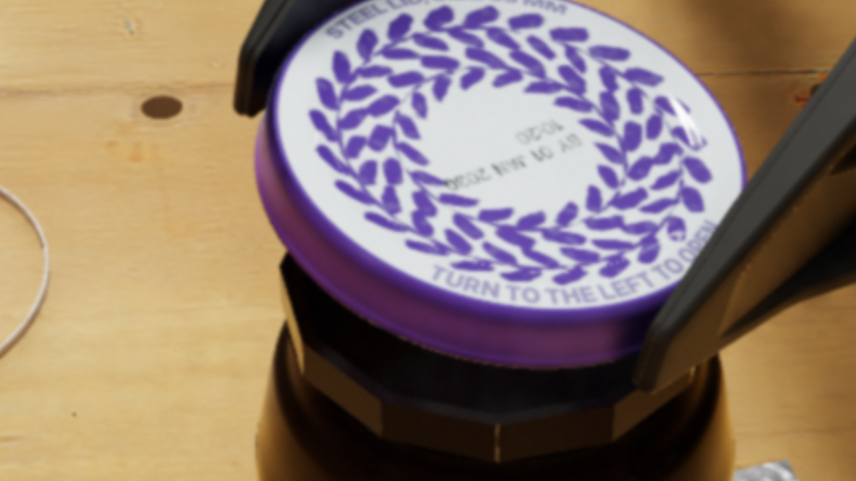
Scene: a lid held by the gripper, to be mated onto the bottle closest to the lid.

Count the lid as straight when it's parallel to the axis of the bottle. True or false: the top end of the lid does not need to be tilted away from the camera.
False
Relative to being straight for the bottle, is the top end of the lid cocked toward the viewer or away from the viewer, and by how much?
Toward the viewer, 3°
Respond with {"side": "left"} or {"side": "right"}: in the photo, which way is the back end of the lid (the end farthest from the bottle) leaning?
{"side": "right"}
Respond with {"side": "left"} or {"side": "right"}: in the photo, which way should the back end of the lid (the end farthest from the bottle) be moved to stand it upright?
{"side": "left"}
